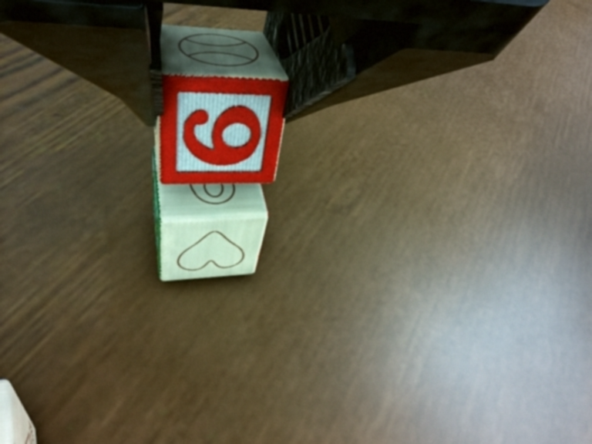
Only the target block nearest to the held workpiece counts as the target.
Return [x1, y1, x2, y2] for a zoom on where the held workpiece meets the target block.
[80, 0, 370, 290]
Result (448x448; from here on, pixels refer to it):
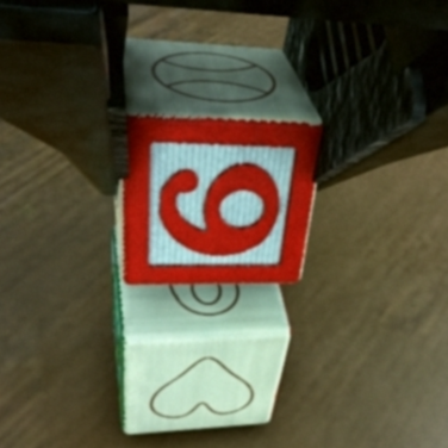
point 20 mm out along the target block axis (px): (208, 190)

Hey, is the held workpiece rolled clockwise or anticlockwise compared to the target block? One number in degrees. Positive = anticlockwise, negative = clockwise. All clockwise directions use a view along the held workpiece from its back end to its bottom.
-1
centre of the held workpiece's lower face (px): (203, 238)
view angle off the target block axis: 45 deg

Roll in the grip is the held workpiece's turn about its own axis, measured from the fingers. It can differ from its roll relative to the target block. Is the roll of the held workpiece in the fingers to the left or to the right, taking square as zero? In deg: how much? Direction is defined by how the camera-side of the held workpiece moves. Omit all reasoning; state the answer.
0 deg
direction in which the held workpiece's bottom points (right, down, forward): [-0.16, 0.77, 0.62]
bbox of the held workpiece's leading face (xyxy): [113, 194, 301, 289]

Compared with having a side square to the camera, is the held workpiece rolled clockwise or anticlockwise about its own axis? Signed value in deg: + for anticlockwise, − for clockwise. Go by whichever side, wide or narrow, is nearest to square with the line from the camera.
+9
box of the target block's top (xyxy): [111, 219, 293, 340]
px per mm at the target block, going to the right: 5.5
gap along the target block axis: 7.4 mm
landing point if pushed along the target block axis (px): (200, 267)
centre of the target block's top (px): (199, 274)

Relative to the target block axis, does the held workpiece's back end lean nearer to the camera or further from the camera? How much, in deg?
further, 10 deg

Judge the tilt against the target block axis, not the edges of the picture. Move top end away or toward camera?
toward

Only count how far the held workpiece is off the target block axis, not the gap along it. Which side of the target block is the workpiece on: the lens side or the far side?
the far side

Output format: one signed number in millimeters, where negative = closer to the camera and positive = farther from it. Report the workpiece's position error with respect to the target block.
1.8
